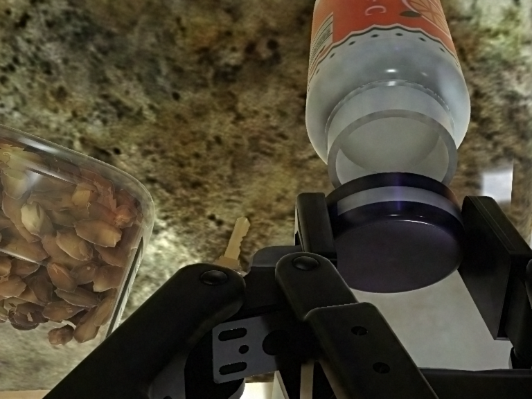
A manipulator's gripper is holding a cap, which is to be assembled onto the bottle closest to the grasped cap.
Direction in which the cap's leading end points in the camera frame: [0.04, -0.79, 0.61]
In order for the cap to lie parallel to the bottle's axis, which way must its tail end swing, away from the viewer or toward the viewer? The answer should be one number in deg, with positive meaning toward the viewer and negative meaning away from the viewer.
13.5
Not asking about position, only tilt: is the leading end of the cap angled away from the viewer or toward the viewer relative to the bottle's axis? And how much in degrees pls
13.5° toward
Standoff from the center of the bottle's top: 7.6 mm
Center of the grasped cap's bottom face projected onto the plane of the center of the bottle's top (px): (385, 198)
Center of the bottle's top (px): (391, 164)
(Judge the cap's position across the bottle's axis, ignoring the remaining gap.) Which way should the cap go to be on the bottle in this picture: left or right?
right
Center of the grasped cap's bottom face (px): (386, 215)
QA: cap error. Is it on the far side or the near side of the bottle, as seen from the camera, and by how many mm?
Far side, 12.1 mm
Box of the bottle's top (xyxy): [326, 108, 457, 213]
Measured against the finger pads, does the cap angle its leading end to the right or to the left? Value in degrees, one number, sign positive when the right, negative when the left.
1.2
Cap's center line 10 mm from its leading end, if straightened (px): (389, 240)
